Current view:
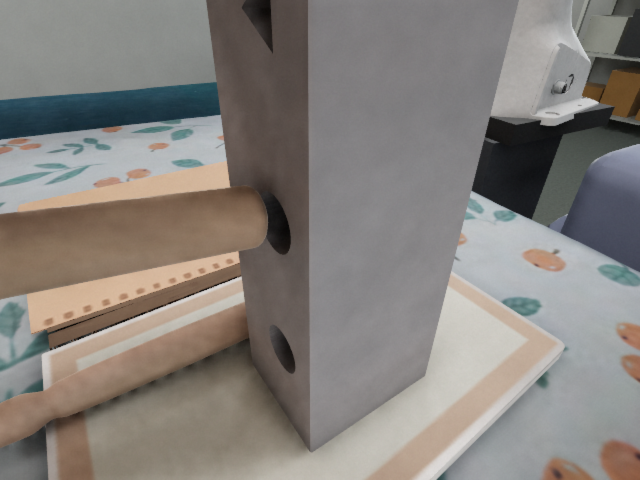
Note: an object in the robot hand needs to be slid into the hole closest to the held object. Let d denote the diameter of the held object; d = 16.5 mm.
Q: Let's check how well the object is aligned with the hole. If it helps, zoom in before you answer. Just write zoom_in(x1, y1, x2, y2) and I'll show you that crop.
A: zoom_in(0, 0, 370, 370)
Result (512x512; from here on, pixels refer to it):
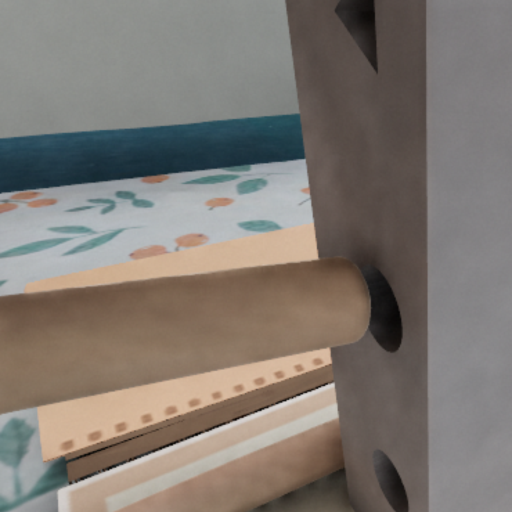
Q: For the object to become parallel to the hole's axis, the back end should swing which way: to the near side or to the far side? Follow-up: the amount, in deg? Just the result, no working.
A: Near side, 0.8 degrees
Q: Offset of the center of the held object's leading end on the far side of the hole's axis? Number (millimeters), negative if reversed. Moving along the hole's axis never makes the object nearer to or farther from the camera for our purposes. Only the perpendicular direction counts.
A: 0.9
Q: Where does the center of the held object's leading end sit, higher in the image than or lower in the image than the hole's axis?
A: Higher
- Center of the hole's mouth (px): (378, 309)
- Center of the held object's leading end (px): (364, 296)
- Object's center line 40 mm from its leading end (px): (126, 335)
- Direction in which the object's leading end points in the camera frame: [0.86, -0.18, 0.48]
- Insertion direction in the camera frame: [0.82, -0.30, 0.48]
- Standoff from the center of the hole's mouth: 1.7 mm
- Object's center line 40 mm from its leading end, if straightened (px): (134, 365)
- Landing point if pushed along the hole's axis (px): (372, 294)
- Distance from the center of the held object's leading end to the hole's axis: 3.2 mm
